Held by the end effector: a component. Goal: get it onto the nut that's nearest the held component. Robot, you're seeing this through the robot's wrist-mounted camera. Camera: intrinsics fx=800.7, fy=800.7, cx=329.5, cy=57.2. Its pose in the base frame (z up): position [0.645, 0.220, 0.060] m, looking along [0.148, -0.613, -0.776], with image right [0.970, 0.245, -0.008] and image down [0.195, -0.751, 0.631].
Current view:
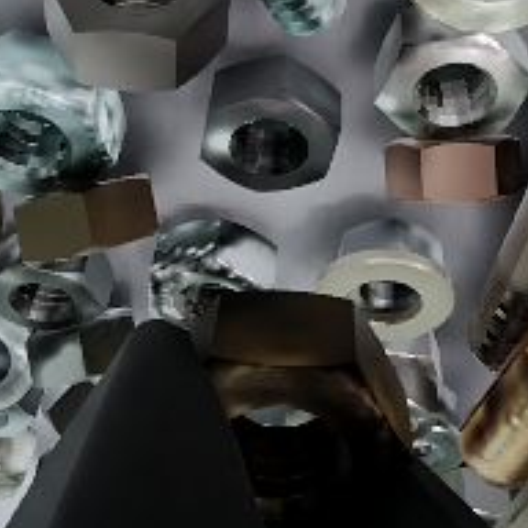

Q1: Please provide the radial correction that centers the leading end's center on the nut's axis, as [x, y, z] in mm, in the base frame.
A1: [-1.9, -3.2, 0.0]
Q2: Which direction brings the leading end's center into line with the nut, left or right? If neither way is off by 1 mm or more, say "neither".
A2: Left
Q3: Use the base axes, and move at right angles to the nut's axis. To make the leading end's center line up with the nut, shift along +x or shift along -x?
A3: -x
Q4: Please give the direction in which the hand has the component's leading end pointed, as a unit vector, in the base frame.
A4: [0.05, -0.30, -0.95]
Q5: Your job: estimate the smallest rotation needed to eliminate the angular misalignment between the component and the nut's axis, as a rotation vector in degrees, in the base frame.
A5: [17, 3, 0]
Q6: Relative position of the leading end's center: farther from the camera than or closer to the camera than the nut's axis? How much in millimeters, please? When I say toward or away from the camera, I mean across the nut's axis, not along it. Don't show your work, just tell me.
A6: Closer, 2.8 mm
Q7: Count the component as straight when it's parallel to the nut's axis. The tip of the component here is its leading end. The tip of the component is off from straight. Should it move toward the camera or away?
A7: toward
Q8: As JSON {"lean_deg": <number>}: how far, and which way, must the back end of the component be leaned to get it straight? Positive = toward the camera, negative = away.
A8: {"lean_deg": -18}
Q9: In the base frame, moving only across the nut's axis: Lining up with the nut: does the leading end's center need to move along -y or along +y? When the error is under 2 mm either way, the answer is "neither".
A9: -y
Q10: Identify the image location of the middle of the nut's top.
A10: (268, 148)
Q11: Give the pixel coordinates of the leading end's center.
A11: (281, 376)
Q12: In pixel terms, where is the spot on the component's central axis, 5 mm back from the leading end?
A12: (278, 434)
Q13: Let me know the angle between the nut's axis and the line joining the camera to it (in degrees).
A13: 46°
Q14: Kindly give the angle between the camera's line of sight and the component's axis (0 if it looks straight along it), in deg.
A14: 43°
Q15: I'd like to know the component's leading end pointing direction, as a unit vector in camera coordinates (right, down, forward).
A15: [-0.02, -0.37, 0.93]
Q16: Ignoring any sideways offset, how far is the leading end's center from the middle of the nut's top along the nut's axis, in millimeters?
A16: 24.4 mm
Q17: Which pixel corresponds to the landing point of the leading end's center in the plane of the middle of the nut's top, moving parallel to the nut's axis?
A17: (296, 128)
